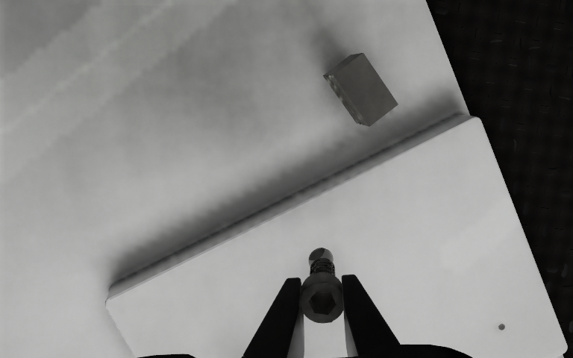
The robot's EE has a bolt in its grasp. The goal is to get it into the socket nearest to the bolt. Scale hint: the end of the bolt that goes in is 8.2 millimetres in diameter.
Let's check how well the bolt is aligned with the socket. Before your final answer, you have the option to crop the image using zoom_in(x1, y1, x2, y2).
zoom_in(250, 180, 380, 310)
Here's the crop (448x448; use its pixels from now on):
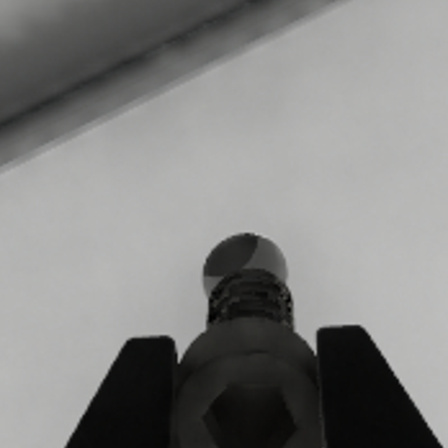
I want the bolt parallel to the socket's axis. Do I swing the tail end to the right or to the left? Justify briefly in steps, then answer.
Leading end at (250, 307)
20 mm back along its center line: (249, 385)
If it were straight, that would be at (301, 379)
The difference has a component of 49.9 px to the left
At about 11.39 px/mm, that's 49.9 / 11.39 = 4.4 mm
Its tail end leans asin(4.4 / 20) = 13° that way, so its leading end points to the right
Answer: right
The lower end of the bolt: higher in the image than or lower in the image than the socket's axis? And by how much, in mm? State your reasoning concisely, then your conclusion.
Leading end at (250, 307), socket at (245, 275)
Gap along the axis ≈ 19.3 mm
Pushed straight in, it lands at (211, 250)
Its miss has a component of 26.6 px toward the top of the picture
Scale that way ≈ 9.14 px/mm
Offset = 26.6 / 9.14 = 2.9 mm
Answer: higher, 2.9 mm
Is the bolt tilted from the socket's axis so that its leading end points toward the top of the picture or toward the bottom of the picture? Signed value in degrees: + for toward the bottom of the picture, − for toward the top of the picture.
-1
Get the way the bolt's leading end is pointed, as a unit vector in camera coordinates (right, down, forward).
[0.06, -0.18, 0.98]
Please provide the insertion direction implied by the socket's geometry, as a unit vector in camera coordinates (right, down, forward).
[-0.16, -0.16, 0.97]
